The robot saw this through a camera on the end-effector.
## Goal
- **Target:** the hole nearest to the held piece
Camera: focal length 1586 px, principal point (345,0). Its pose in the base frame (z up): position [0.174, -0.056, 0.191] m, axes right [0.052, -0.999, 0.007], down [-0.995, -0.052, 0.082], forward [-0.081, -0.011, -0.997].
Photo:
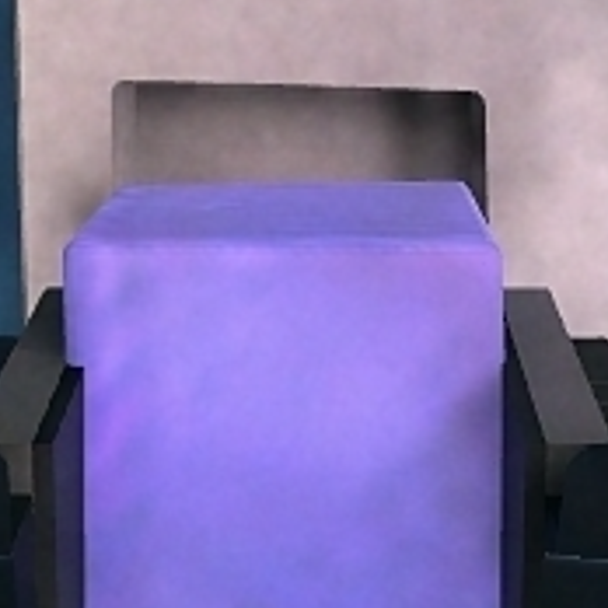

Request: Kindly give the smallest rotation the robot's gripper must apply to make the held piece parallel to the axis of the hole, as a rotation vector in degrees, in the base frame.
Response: [0, -2, 0]
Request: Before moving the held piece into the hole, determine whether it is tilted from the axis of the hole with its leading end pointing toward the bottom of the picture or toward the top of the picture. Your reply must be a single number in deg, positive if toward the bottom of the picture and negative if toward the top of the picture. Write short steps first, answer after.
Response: Leading end at (298,344)
30 mm back along its center line: (292,437)
If it were straight, that would be at (290,448)
The difference has a component of 10.8 px toward the top of the picture
At about 11.21 px/mm, that's 10.8 / 11.21 = 1.0 mm
Its back end leans asin(1.0 / 30) = 2° that way, so its leading end points toward the bottom of the picture
Answer: 2
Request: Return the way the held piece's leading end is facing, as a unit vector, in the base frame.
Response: [-0.03, 0.01, -1.00]
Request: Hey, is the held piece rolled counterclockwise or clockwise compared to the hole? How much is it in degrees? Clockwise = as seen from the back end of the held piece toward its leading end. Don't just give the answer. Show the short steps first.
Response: Across its leading end, its midline runs from (118,353) to (477,335)
Matched to the hole, that would run from (118,348) to (477,341)
So it's rolled about 2° counterclockwise
Answer: 2° counterclockwise
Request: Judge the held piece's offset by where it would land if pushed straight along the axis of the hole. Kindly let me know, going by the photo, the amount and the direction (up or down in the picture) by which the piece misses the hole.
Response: Down, 5.6 mm
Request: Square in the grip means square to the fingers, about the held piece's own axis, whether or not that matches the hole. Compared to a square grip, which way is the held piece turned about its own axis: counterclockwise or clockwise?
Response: Counterclockwise
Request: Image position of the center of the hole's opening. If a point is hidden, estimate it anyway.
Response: (299,261)
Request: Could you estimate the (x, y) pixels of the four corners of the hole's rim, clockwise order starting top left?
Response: (104,82), (489,76), (491,438), (114,444)
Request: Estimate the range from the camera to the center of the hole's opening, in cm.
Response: 18.3 cm
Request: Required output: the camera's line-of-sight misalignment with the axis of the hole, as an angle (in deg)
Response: 14
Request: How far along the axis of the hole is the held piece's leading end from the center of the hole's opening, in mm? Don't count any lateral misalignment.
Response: Hard to tell from nearly end-on: about 0 to 16 mm. A side view would settle it.
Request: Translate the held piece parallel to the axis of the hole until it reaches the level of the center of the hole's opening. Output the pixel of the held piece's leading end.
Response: (300,309)
